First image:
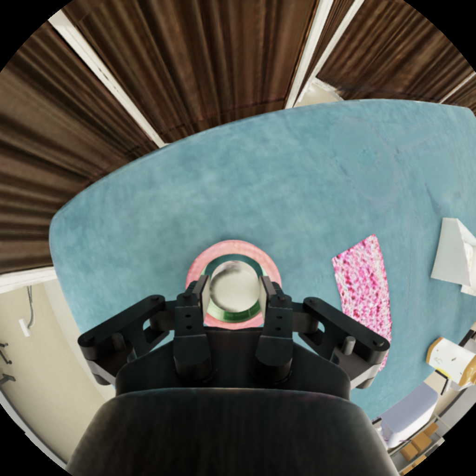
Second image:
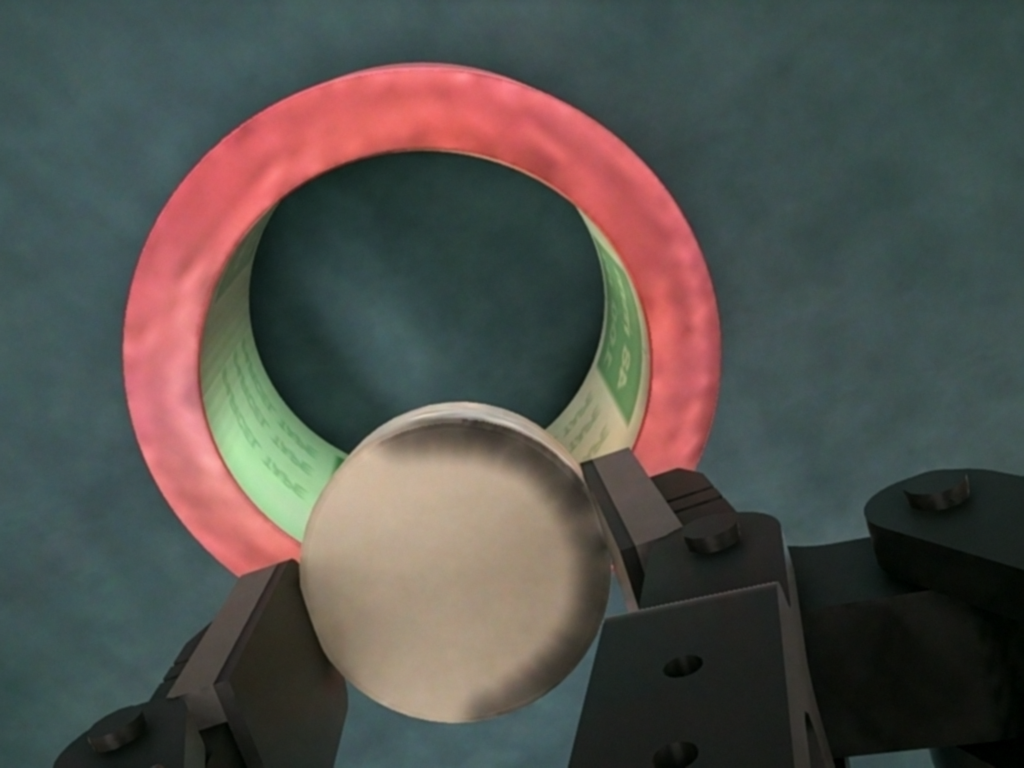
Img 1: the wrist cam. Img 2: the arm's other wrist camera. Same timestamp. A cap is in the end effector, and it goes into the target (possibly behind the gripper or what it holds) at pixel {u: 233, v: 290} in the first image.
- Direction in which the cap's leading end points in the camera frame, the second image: [-0.01, -0.10, 0.99]
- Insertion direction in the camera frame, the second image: [-0.08, -0.31, 0.95]
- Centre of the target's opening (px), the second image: (428, 379)
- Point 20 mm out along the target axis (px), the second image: (428, 421)
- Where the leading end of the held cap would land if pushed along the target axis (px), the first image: (234, 275)
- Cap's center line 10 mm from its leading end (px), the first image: (234, 287)
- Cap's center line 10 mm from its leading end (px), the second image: (458, 557)
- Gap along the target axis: 27.9 mm
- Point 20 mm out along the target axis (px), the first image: (233, 296)
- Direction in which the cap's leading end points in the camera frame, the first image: [-0.01, -0.25, 0.97]
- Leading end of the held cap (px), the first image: (234, 281)
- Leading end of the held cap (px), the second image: (460, 538)
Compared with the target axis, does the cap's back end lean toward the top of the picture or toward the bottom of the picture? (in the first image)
Down
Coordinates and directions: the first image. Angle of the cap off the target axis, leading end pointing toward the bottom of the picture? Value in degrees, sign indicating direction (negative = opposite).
-13.0
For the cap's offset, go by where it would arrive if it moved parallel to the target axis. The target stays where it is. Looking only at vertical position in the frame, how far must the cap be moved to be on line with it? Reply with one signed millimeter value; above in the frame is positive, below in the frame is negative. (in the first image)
-16.1 mm
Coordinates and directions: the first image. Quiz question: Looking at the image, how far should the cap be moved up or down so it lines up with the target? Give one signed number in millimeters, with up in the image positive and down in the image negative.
-16.1 mm
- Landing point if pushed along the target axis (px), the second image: (456, 464)
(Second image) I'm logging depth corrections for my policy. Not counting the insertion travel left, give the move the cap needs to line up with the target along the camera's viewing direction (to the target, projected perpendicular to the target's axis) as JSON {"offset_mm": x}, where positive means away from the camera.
{"offset_mm": -15.5}
